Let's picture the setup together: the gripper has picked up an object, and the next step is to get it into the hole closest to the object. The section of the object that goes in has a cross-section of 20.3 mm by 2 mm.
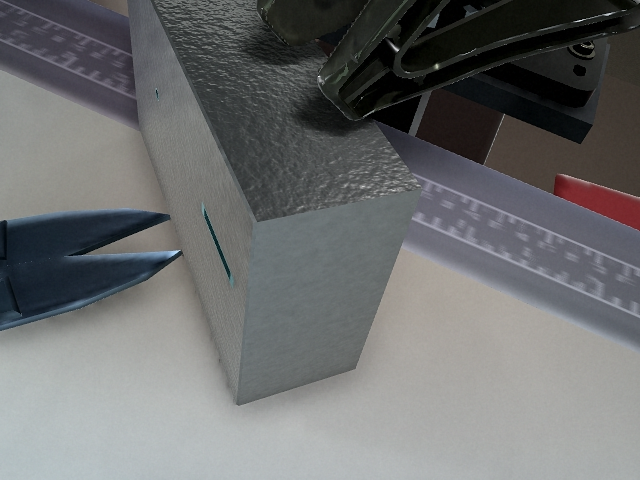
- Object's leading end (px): (175, 234)
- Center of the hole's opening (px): (216, 243)
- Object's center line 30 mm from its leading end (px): (27, 267)
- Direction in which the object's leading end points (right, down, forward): [0.91, -0.23, 0.34]
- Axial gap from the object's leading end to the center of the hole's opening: 10 mm
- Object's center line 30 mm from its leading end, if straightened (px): (25, 264)
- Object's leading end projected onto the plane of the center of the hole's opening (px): (221, 225)

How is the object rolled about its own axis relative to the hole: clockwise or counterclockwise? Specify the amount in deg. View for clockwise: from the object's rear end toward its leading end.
Clockwise, 7 degrees

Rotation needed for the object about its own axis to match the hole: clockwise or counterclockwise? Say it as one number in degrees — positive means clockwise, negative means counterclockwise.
-7

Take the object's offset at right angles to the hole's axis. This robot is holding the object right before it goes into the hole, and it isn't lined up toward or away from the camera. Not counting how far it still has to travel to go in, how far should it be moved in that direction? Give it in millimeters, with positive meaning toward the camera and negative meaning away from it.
-9 mm
